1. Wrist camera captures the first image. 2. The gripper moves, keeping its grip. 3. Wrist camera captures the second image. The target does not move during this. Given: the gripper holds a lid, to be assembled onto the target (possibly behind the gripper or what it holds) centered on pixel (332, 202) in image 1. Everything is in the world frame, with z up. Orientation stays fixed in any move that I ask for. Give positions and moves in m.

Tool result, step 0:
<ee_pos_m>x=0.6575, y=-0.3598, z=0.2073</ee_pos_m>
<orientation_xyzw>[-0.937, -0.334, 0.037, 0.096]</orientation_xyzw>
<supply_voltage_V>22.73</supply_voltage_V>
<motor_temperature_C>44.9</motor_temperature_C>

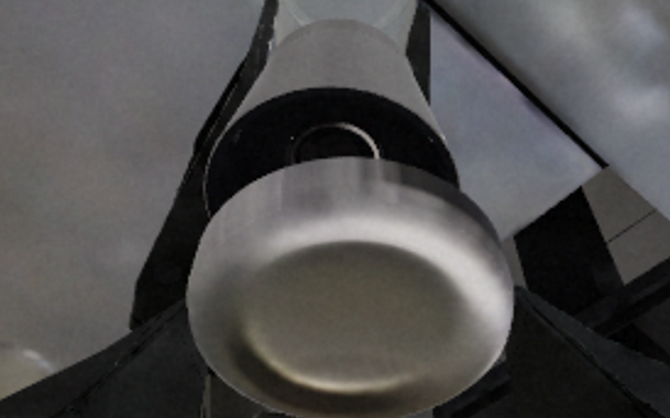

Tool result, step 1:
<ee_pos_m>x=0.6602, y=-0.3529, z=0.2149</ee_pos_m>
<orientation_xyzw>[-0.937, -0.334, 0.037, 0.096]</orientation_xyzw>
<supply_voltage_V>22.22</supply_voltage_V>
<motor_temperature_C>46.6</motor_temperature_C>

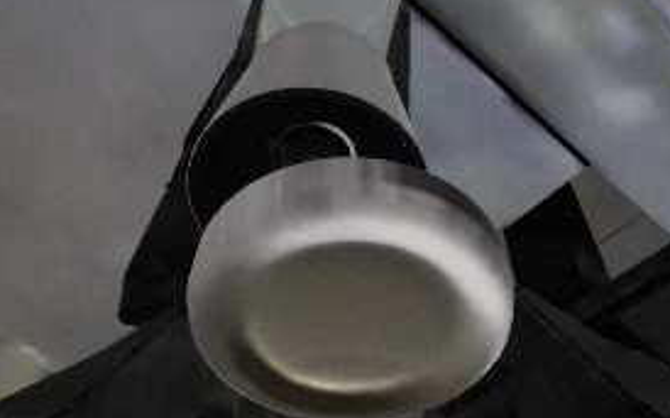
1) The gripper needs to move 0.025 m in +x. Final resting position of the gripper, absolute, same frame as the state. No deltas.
x=0.6852, y=-0.3529, z=0.2149

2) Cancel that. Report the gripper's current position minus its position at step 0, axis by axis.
x=0.0027, y=0.0069, z=0.0076

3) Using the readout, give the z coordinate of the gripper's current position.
0.2149 m
